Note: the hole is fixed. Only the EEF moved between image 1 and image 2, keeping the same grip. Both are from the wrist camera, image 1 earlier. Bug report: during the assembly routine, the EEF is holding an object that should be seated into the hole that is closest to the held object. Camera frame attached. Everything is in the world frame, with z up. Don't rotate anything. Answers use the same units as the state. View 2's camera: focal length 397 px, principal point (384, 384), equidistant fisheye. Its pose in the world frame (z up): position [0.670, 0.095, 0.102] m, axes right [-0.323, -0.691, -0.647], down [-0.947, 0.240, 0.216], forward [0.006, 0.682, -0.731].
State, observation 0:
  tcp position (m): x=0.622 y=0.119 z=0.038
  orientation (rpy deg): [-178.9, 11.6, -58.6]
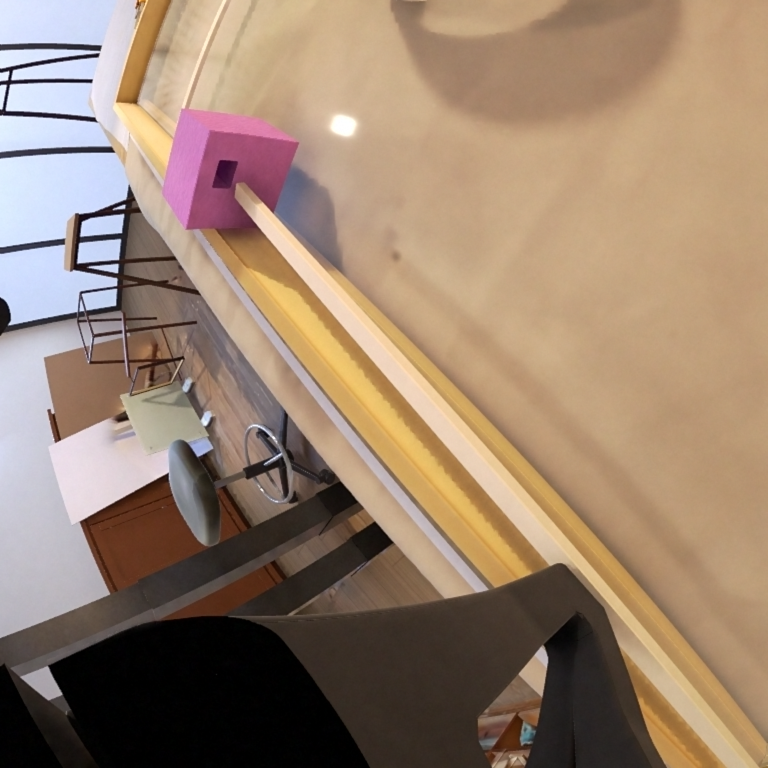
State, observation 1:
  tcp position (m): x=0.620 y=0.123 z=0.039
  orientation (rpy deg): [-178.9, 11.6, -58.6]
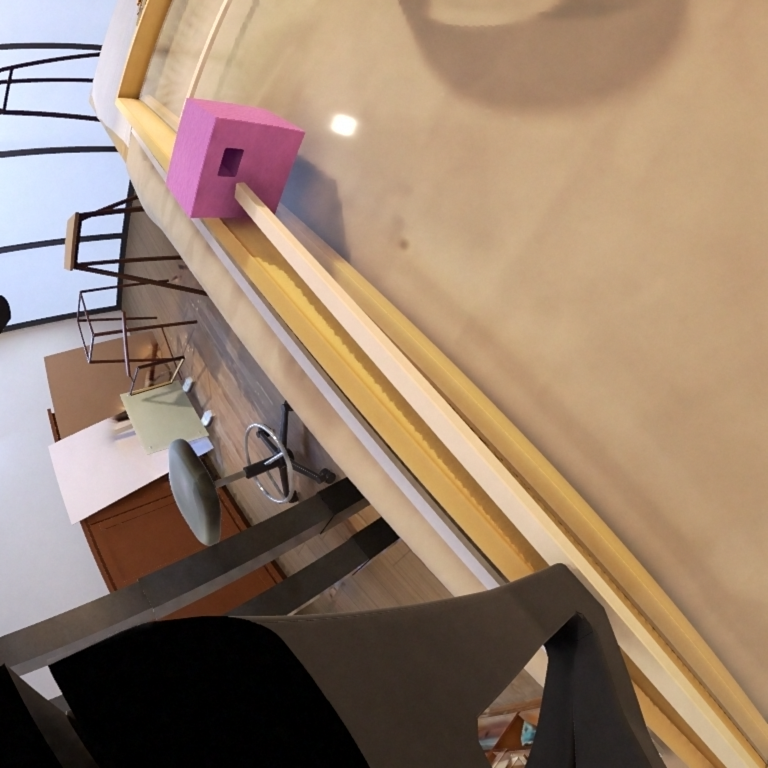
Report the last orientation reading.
[-178.9, 11.6, -58.6]

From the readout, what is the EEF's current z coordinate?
0.039 m

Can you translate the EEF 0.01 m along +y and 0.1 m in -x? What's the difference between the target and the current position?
x=-0.100 y=0.010 z=0.000
